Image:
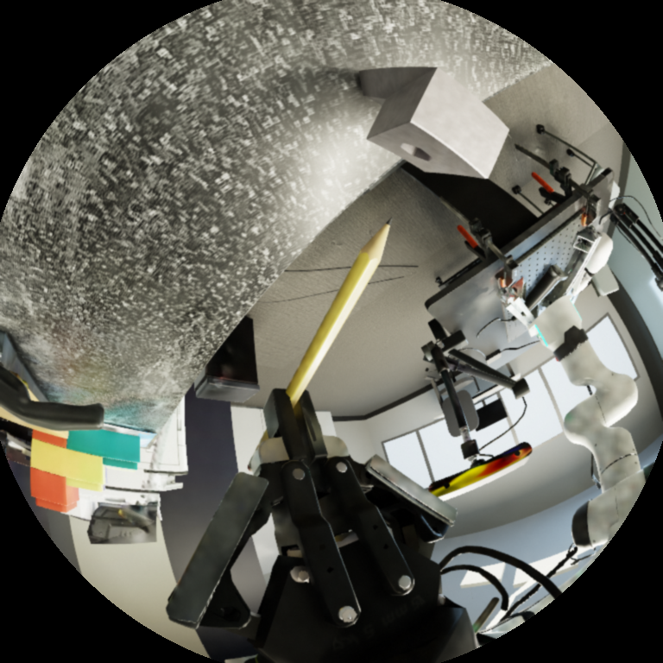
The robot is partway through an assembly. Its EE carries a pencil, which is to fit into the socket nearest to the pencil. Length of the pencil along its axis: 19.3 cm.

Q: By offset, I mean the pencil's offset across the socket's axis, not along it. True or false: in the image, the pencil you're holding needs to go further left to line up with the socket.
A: True

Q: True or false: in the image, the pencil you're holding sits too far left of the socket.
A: False

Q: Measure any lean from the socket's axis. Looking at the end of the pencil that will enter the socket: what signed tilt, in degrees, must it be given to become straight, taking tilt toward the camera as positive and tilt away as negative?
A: 2°

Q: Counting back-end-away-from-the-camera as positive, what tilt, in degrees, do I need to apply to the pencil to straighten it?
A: 2 degrees

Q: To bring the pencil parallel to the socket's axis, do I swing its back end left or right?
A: Right

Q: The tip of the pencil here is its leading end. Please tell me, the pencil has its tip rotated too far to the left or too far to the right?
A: Too far to the right.
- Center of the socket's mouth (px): (416, 152)
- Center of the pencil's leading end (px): (392, 216)
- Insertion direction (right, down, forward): [0.38, -0.78, -0.51]
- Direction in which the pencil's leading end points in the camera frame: [0.43, -0.76, -0.48]
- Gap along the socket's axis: 0.024 m
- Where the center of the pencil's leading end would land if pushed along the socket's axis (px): (422, 155)
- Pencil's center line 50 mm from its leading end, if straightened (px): (334, 334)
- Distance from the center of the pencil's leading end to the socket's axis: 0.002 m
